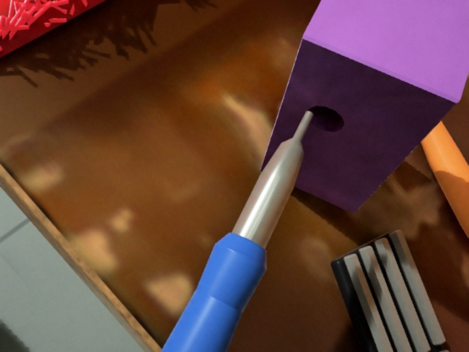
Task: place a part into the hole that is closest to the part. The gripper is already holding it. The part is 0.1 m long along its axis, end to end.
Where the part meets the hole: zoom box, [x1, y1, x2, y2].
[170, 20, 380, 230]
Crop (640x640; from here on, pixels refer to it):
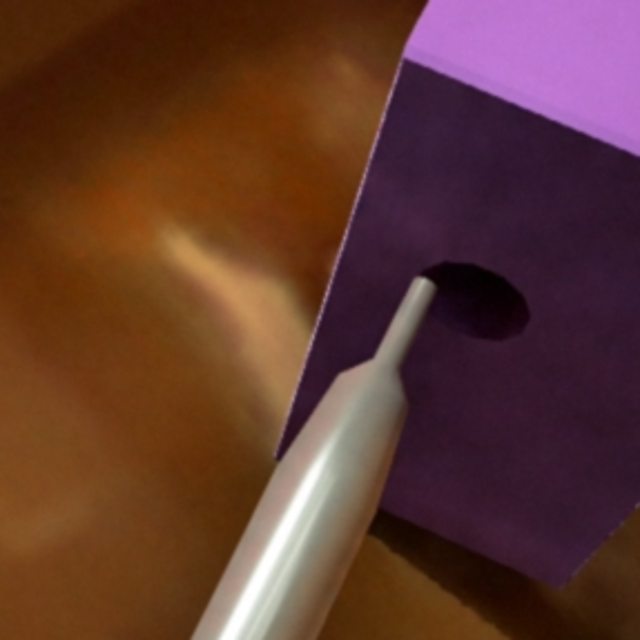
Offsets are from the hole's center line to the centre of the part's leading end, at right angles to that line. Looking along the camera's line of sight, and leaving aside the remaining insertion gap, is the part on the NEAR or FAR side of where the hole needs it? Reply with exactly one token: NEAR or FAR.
NEAR
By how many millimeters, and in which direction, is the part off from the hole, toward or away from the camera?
3 mm toward the camera
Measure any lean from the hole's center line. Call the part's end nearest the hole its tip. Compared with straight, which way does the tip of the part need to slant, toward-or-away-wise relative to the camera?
Away from the camera
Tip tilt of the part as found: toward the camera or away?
As found, the tip is tilted 10° toward the camera.
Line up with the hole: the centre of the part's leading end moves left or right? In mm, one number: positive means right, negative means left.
3
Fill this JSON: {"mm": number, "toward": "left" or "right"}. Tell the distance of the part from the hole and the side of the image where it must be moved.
{"mm": 3, "toward": "right"}
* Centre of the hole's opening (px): (472, 302)
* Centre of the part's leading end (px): (425, 284)
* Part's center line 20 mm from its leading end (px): (289, 568)
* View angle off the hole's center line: 55 deg
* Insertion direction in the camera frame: [0.42, -0.81, 0.41]
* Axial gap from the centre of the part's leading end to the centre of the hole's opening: 2 mm
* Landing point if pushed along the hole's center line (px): (438, 257)
